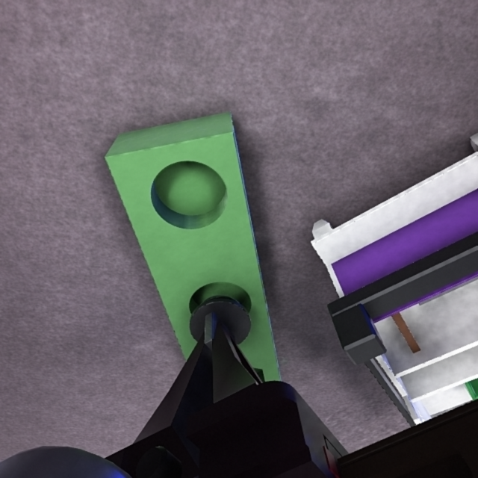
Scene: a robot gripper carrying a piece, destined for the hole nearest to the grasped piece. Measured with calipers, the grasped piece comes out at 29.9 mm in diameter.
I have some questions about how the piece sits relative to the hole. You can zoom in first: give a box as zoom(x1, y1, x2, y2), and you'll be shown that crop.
zoom(150, 250, 260, 360)
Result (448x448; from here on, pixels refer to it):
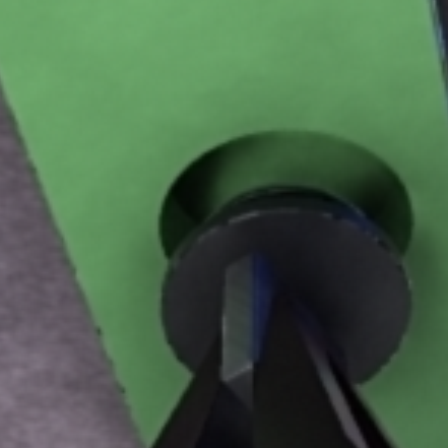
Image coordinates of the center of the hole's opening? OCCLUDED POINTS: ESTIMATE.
(286, 227)
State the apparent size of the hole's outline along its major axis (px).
254
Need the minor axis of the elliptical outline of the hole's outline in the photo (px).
186
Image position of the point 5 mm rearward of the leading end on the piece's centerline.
(286, 274)
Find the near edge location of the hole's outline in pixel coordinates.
(284, 129)
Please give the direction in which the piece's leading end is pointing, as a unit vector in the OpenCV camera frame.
[-0.05, -0.46, 0.89]
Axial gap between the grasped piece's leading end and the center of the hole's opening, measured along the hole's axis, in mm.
1 mm
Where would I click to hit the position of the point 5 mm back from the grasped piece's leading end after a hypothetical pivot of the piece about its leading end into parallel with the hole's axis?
(286, 278)
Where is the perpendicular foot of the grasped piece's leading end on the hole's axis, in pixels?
(287, 234)
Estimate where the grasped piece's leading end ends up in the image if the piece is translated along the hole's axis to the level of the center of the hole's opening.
(285, 242)
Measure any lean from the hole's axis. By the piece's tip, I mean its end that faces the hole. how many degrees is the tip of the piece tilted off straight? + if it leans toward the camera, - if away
-6°
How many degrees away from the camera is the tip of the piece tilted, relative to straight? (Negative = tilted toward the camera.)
6°
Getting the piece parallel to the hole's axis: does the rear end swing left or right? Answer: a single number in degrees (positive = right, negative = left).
0
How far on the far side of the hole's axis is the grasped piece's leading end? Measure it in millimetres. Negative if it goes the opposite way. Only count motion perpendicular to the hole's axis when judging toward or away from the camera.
3
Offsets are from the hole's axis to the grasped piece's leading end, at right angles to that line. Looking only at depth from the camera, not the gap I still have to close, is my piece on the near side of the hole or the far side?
It's on the far side.
